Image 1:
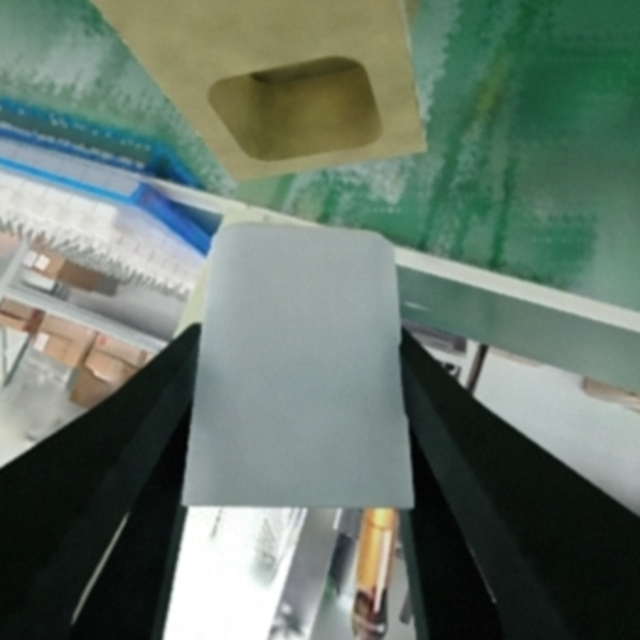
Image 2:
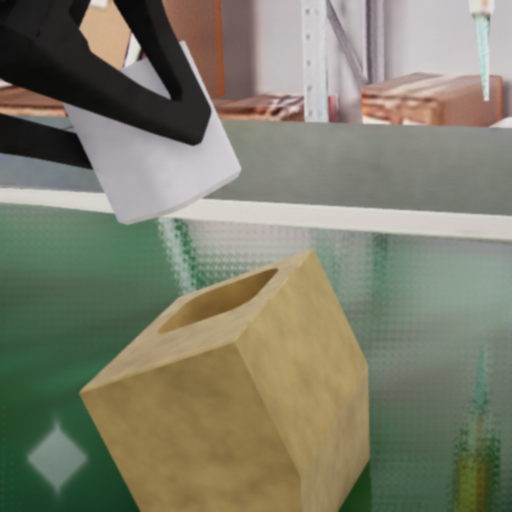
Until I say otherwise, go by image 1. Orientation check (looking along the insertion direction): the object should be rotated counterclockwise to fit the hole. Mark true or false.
True
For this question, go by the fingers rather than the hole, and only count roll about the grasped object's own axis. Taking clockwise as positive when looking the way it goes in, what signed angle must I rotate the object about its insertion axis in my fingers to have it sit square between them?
-8°
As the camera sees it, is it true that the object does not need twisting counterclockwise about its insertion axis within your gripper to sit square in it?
No
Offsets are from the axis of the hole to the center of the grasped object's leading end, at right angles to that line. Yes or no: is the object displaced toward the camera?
No
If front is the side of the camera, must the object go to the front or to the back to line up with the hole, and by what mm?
To the front, 5 mm.
